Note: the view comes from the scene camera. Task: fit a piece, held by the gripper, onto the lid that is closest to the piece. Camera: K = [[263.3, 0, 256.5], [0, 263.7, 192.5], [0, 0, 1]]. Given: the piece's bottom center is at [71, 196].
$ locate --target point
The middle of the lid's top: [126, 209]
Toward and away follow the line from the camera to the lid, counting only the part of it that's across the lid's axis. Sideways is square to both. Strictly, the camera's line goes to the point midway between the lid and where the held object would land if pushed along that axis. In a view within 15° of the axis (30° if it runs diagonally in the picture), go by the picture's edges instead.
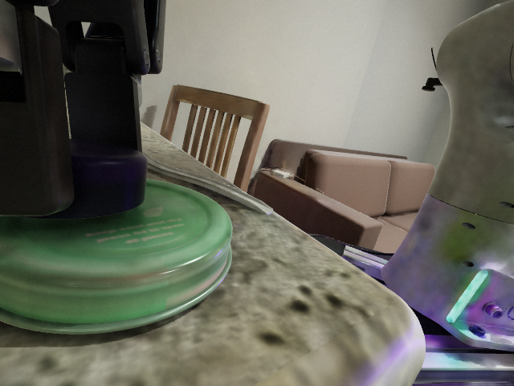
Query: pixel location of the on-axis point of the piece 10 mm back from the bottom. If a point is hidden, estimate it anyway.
[72, 162]
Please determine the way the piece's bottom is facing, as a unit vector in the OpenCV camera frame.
[-0.17, 0.96, 0.21]
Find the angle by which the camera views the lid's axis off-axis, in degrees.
65
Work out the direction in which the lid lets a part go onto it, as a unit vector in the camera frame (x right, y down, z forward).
[-0.20, 0.93, 0.31]
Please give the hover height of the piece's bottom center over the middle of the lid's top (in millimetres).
3.3
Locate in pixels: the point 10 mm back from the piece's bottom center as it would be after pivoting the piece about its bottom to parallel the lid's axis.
[70, 163]
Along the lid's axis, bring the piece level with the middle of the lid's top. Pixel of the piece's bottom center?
[71, 206]
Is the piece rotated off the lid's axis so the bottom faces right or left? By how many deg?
1° left
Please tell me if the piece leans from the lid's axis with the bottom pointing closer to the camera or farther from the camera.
closer
